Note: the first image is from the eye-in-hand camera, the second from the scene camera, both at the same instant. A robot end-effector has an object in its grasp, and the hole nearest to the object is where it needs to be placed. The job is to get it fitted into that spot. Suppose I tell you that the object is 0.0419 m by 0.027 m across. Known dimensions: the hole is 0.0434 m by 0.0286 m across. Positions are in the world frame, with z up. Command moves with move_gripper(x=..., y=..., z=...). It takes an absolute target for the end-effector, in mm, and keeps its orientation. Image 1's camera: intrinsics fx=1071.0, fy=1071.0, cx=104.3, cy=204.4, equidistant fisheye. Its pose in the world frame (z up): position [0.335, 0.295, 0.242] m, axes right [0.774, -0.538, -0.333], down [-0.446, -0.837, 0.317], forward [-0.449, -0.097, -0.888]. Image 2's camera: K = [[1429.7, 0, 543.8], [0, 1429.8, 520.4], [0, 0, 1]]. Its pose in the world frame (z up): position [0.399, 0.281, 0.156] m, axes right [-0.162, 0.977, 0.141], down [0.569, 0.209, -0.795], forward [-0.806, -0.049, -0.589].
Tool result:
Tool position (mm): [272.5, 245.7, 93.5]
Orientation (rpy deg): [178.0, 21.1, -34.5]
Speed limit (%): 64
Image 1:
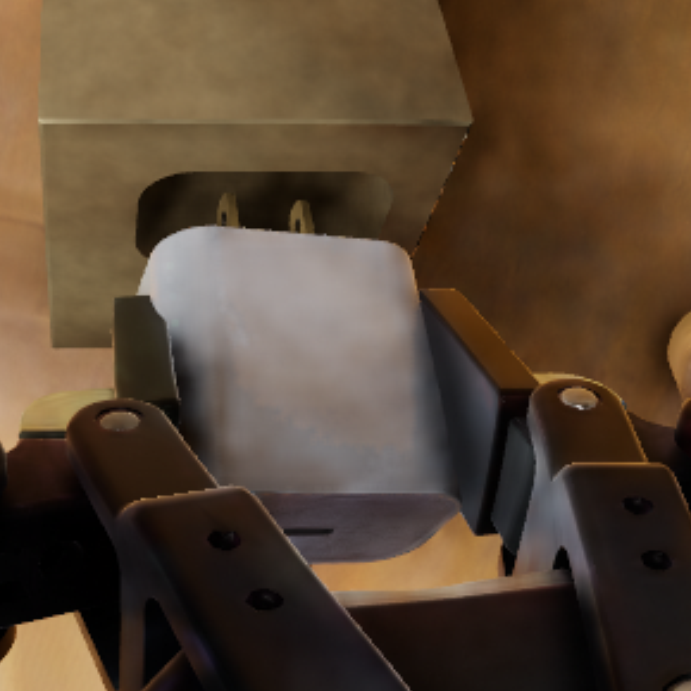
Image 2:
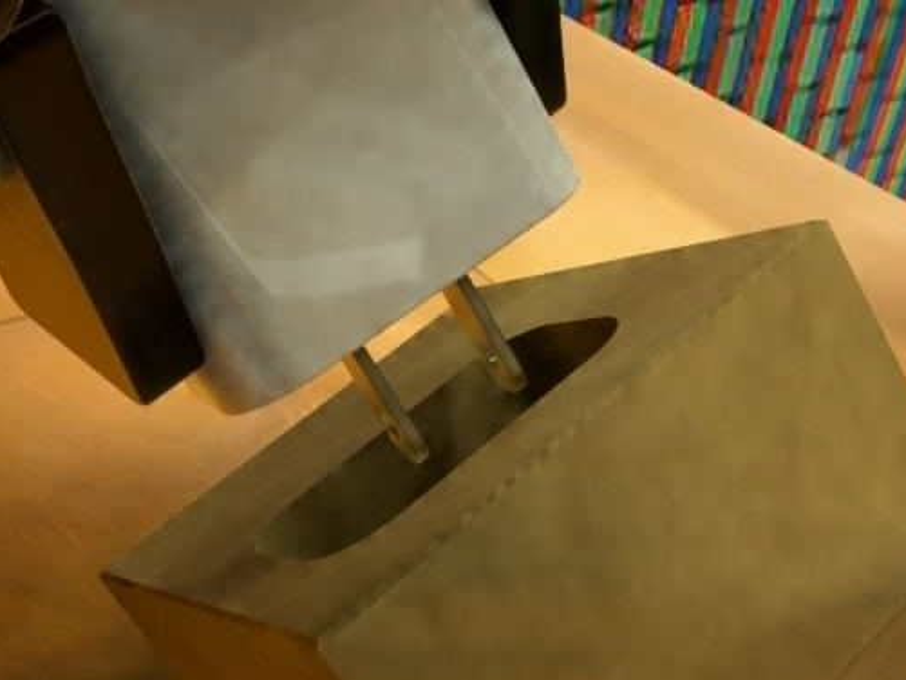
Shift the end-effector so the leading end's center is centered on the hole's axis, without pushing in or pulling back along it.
move_gripper(x=269.4, y=241.7, z=89.8)

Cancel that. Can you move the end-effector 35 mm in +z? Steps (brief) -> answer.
Now at [272.5, 245.7, 93.5]
Move by [0.0, 0.0, 35.0]
x: 272.5 + 0.0 = 272.5
y: 245.7 + 0.0 = 245.7
z: 93.5 + 35.0 = 128.5
Answer: move_gripper(x=272.5, y=245.7, z=128.5)
